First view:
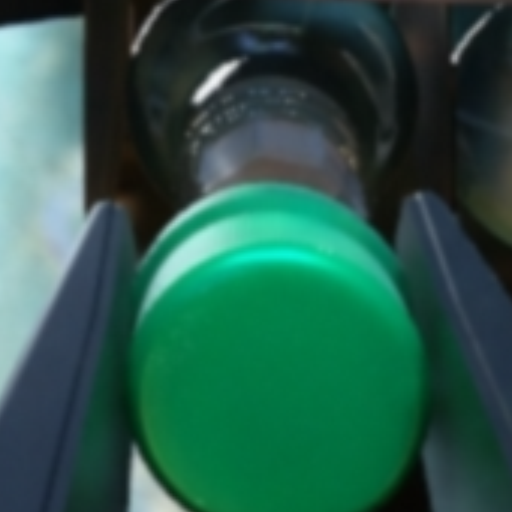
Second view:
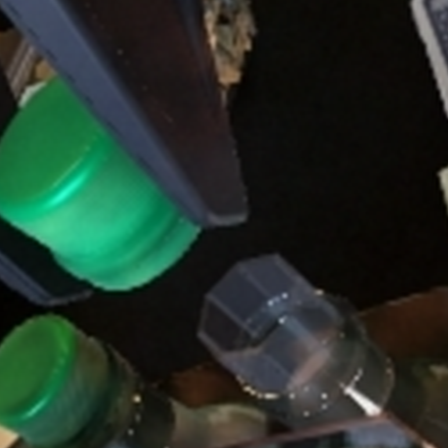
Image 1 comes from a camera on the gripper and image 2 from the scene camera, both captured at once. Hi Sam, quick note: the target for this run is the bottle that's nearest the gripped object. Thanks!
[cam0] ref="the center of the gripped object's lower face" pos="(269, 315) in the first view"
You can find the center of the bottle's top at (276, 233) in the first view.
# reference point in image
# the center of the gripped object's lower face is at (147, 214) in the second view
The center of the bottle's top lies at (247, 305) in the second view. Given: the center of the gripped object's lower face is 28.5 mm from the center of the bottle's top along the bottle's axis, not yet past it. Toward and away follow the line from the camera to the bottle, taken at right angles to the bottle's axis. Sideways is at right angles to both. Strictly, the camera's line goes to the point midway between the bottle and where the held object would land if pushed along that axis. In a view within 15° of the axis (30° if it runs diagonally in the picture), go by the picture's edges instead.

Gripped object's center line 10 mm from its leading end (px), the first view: (273, 355)
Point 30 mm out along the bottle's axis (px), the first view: (280, 336)
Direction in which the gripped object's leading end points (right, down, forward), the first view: [0.08, -0.07, 0.99]
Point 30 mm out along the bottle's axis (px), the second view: (135, 203)
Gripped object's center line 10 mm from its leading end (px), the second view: (100, 175)
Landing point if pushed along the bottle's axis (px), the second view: (252, 310)
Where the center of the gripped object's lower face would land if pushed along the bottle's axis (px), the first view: (266, 221)

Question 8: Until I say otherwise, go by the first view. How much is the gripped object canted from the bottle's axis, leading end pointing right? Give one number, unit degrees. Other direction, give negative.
-2

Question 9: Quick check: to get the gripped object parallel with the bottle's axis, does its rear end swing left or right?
Left

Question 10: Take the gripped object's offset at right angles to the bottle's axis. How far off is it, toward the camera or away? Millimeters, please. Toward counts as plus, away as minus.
+1.5 mm

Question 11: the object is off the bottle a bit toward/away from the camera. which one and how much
toward, 1.5 mm

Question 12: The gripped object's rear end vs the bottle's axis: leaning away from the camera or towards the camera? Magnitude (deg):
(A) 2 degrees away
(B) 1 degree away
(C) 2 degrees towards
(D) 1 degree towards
C

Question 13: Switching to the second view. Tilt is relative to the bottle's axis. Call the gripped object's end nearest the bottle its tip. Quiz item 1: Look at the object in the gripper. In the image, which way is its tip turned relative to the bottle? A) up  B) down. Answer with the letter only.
A

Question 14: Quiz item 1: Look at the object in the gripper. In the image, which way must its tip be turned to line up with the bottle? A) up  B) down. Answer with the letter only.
B
